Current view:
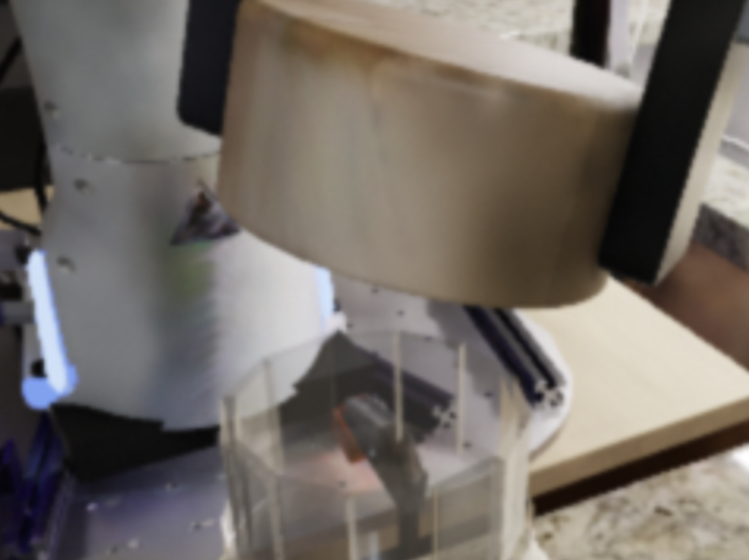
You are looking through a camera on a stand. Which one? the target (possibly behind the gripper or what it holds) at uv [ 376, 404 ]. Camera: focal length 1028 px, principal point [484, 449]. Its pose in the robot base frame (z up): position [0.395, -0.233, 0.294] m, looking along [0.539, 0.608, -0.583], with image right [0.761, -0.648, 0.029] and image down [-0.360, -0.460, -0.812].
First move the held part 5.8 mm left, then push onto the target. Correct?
Not yet. Tilt the held part's top 13° left and 8° toward the camera, pivoting on its lower end. Then make that move, and guide it straight on.

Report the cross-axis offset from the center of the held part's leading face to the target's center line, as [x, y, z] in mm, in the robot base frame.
[-4.6, 3.5, 0.0]

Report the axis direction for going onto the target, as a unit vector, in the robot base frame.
[0.00, 0.00, -1.00]

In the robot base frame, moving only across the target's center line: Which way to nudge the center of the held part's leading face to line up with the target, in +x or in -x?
-x
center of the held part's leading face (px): [416, 233]
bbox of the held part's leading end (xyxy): [214, 169, 605, 312]
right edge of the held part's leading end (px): [602, 274]
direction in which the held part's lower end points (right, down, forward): [-0.24, 0.86, 0.44]
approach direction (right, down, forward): [-0.03, 0.81, 0.58]

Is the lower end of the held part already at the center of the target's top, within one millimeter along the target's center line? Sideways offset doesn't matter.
no
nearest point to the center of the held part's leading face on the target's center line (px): [369, 232]
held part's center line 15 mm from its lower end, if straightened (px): [414, 113]
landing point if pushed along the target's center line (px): [417, 403]
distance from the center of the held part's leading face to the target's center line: 5.8 mm
